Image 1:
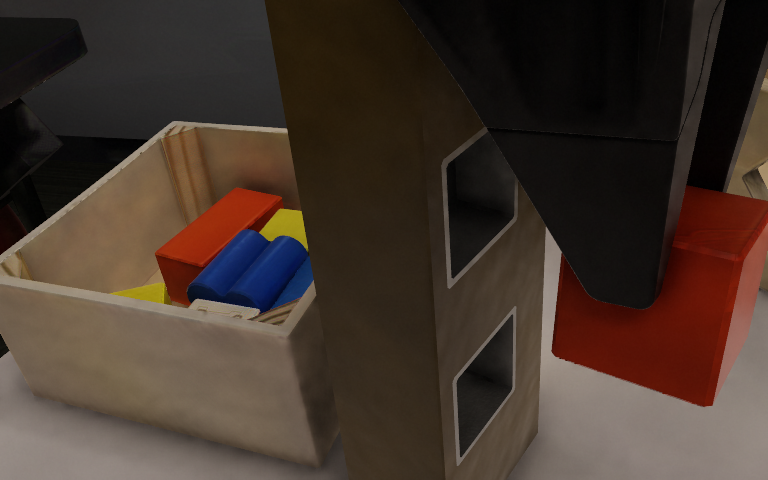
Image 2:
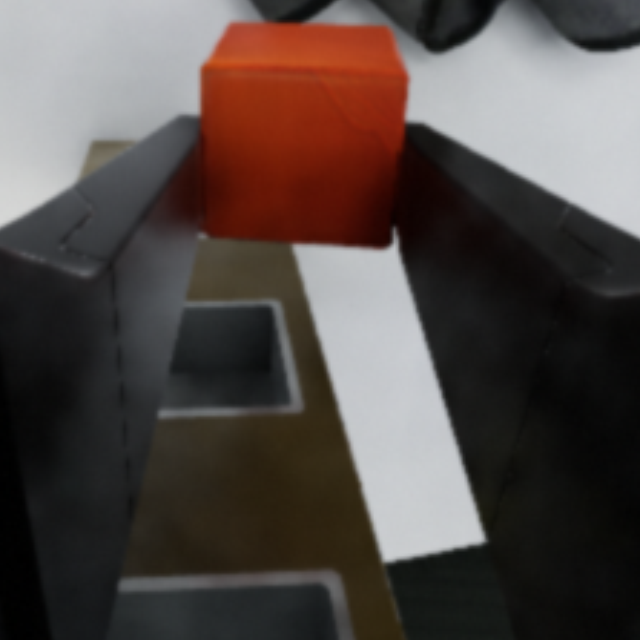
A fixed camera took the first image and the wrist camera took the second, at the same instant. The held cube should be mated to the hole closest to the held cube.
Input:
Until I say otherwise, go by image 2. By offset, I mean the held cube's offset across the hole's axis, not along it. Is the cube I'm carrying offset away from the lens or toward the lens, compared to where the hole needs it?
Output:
It's offset toward the lens.
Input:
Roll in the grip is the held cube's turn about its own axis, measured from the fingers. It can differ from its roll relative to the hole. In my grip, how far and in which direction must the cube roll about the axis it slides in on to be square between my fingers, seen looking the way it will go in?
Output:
6° counterclockwise
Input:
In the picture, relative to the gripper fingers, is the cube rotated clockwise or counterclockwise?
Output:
It's rotated clockwise.
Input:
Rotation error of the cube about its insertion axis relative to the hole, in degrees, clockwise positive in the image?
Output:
+11
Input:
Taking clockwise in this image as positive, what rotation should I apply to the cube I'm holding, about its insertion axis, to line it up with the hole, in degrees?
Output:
-11°
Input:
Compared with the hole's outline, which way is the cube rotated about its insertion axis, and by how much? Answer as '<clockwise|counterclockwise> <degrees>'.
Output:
clockwise 11
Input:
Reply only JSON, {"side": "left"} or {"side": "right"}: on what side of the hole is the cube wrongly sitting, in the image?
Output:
{"side": "right"}
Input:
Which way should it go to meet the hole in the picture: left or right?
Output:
Left
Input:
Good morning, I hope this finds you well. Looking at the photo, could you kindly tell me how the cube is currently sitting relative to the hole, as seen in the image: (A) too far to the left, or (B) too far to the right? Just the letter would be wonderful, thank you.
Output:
B
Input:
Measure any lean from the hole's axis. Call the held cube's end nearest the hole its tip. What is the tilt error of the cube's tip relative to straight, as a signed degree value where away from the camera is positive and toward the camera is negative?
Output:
+2°
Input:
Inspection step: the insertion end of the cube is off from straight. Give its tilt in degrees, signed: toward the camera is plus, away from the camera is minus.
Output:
-2°
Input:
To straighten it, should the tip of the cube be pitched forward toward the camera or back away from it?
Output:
The tip should be pitched forward toward the camera.
